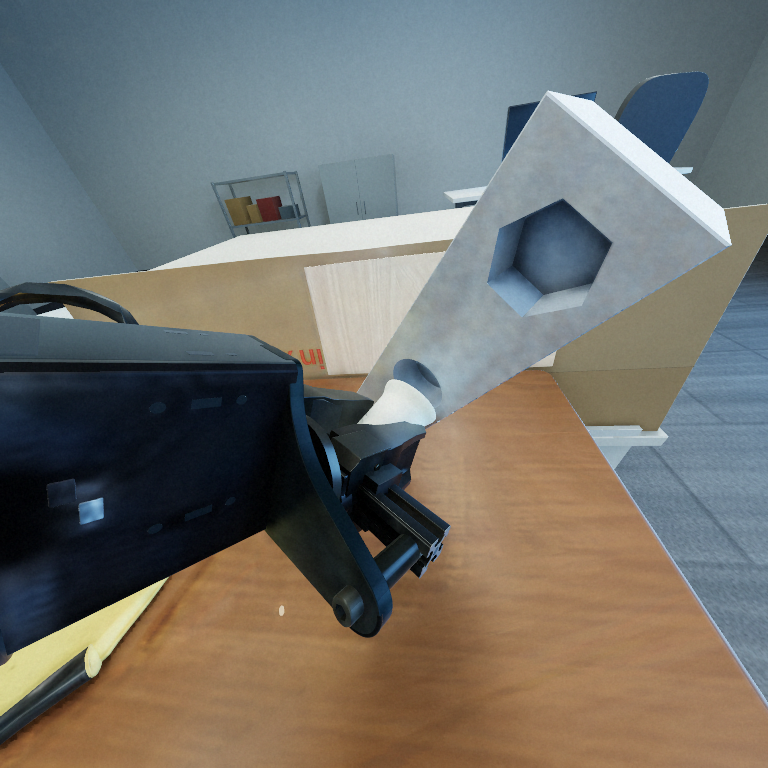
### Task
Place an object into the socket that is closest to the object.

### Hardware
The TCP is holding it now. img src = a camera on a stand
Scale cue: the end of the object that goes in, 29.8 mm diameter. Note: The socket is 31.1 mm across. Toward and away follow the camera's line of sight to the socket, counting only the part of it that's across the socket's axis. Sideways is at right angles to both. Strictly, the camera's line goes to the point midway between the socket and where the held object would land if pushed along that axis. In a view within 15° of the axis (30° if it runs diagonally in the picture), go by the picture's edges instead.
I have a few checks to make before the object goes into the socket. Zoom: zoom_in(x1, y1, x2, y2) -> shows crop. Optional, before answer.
zoom_in(370, 330, 480, 440)
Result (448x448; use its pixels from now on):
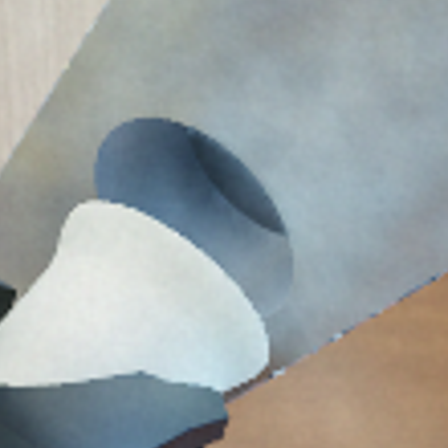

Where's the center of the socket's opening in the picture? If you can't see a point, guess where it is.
(188,224)

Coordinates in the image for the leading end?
(165,289)

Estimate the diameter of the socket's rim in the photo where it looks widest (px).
244 px

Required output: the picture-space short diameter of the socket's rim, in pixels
150 px

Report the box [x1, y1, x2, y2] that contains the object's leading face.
[69, 200, 269, 373]

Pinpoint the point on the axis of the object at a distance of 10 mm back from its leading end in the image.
(116,349)

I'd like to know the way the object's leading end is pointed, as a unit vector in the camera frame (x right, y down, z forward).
[0.62, -0.69, 0.38]

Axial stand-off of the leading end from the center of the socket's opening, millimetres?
9.8 mm

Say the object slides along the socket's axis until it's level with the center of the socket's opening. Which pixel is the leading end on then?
(211,246)

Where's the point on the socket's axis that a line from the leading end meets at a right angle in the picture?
(140,266)

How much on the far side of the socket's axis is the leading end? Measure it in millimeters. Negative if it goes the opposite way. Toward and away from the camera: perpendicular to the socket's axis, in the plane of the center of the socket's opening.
-0.5

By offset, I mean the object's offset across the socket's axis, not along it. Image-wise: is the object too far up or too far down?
Too far down

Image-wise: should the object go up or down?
Up

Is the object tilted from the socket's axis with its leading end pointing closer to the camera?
Yes

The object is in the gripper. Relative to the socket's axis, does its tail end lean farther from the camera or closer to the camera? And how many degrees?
Farther, 11°

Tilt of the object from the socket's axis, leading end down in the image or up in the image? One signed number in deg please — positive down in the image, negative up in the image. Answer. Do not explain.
-7

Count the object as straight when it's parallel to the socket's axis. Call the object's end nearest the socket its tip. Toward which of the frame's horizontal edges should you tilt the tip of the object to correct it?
Toward the bottom edge
